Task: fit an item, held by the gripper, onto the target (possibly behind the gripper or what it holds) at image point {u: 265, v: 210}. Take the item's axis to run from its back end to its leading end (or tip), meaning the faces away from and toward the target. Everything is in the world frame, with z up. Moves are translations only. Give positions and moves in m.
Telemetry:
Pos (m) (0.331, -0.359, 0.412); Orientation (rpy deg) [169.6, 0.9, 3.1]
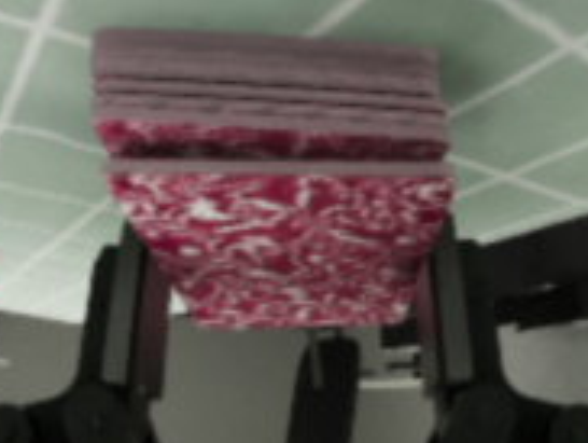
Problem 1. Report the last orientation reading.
[169.6, 0.9, 3.1]
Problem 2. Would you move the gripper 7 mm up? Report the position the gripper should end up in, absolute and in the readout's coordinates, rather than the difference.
(0.331, -0.359, 0.419)
